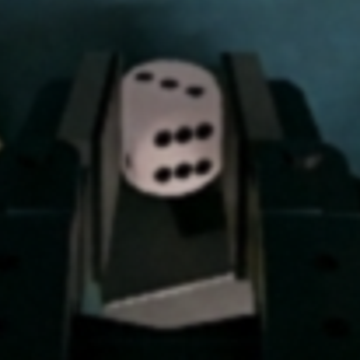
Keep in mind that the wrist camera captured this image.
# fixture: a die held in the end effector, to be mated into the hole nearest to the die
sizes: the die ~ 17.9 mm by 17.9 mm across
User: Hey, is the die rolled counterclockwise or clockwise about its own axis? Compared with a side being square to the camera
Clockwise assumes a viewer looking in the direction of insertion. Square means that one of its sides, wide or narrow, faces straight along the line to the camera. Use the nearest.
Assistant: Counterclockwise

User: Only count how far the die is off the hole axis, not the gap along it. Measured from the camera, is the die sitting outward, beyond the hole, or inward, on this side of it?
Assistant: Inward

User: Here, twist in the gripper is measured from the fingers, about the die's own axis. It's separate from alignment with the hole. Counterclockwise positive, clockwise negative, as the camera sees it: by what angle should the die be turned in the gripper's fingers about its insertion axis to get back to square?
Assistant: -18°

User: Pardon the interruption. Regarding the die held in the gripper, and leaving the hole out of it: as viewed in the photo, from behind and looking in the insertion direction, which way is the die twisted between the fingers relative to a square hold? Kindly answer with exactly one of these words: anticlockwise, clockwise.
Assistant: anticlockwise

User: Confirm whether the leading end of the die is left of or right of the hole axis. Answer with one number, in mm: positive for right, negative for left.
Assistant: -8.8

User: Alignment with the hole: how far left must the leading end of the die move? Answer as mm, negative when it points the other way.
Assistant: -8.8

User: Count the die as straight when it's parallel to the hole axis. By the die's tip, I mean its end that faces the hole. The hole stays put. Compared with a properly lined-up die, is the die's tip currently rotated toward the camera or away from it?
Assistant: The tip is rotated 9° toward the camera.

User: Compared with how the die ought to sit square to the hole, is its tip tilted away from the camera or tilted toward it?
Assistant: Toward it

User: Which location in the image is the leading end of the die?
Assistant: x=168, y=165

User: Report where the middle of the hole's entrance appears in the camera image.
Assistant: x=213, y=191

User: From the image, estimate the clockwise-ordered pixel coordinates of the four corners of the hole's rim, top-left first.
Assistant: x=156, y=166, x=241, y=149, x=273, y=217, x=181, y=239

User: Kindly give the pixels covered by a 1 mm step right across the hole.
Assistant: 5.0

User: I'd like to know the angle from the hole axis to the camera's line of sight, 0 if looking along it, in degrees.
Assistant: 43 degrees

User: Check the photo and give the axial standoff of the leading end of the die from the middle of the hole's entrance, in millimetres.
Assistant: 10.4 mm

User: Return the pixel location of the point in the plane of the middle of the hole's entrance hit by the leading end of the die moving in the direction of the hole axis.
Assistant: x=168, y=205

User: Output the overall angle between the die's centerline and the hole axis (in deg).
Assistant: 9 degrees
